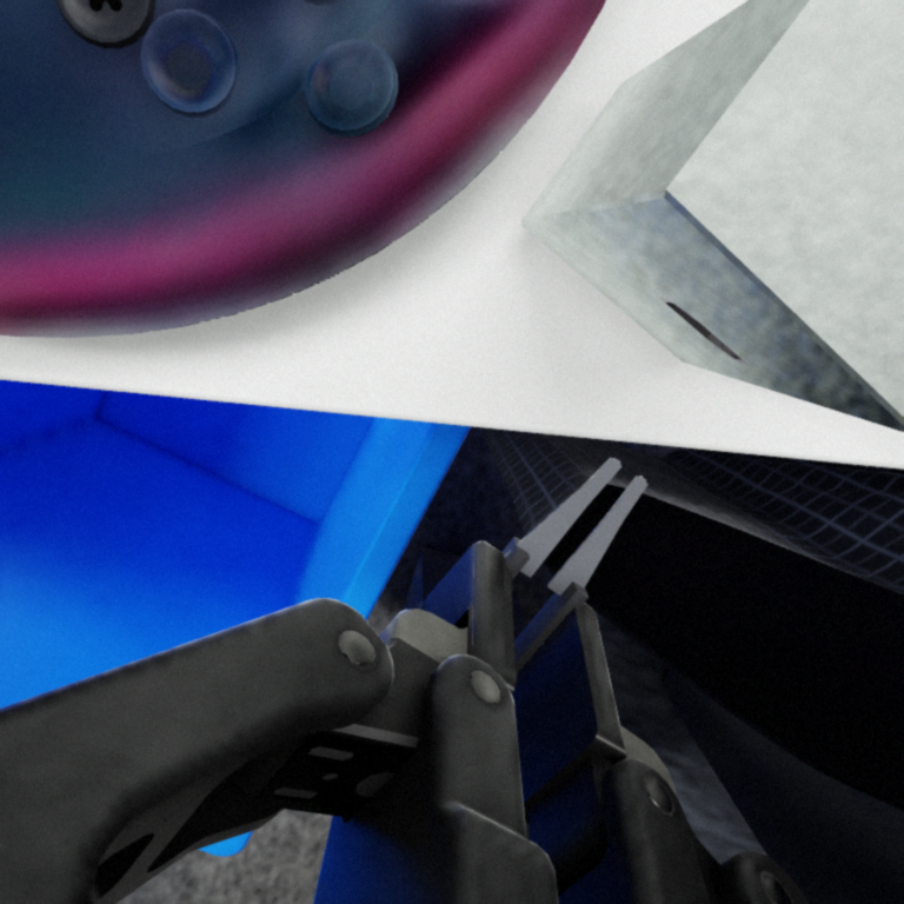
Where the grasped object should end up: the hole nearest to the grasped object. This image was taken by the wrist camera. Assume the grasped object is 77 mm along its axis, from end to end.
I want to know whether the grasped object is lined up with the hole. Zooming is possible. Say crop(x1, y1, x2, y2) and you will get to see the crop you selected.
crop(394, 270, 904, 780)
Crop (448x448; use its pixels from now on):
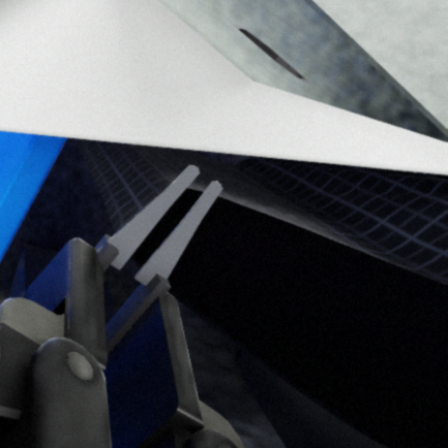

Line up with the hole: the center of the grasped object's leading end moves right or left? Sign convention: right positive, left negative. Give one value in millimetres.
-5.4

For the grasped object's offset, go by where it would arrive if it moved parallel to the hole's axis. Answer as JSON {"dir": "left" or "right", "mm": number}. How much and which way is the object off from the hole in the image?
{"dir": "right", "mm": 5.4}
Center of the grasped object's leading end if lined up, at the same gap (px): (187, 159)
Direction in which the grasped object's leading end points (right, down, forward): [0.58, -0.79, -0.21]

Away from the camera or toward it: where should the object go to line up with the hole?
Away from it

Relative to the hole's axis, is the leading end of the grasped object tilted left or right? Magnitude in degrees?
0°
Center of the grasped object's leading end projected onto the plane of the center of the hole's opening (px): (296, 66)
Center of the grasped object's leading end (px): (207, 174)
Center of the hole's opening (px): (271, 54)
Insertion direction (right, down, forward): [0.60, -0.79, -0.15]

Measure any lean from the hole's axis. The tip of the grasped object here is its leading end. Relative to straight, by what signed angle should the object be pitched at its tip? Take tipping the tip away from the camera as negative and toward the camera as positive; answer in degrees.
-4°

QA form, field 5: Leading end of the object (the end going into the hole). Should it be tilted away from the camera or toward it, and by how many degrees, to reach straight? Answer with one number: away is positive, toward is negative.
4°
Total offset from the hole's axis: 6.0 mm
